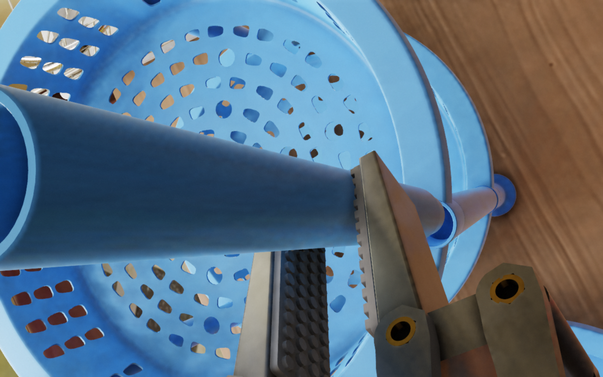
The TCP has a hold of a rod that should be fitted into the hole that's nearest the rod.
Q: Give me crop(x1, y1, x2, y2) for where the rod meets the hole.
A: crop(380, 160, 490, 270)
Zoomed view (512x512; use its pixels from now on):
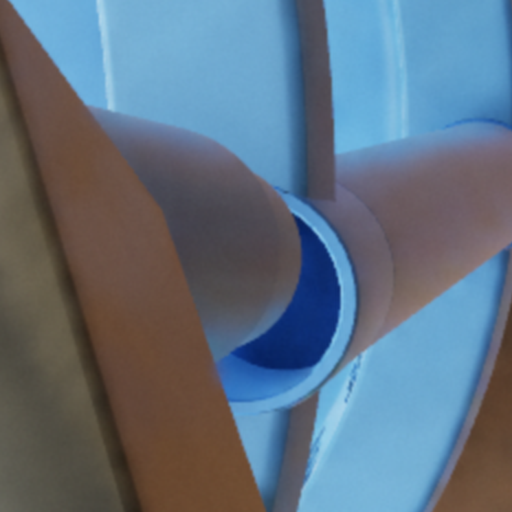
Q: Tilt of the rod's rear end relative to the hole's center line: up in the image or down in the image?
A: Up
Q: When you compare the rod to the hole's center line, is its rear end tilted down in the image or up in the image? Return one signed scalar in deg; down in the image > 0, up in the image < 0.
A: -5
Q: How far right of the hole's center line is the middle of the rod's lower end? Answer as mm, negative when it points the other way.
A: 0.5
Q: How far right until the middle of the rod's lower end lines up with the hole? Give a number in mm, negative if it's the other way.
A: -0.5
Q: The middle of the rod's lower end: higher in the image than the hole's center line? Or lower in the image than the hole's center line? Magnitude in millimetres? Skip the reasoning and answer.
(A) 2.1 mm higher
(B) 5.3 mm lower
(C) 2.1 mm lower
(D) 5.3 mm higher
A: D
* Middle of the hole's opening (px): (236, 297)
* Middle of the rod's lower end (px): (207, 255)
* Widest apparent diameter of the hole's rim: 207 px
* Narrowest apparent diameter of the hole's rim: 200 px
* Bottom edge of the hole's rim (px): (236, 400)
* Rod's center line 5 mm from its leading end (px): (193, 254)
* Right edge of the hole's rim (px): (341, 301)
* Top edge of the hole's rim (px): (237, 195)
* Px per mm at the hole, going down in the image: 10.5
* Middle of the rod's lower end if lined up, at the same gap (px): (200, 314)
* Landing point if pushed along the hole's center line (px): (242, 242)
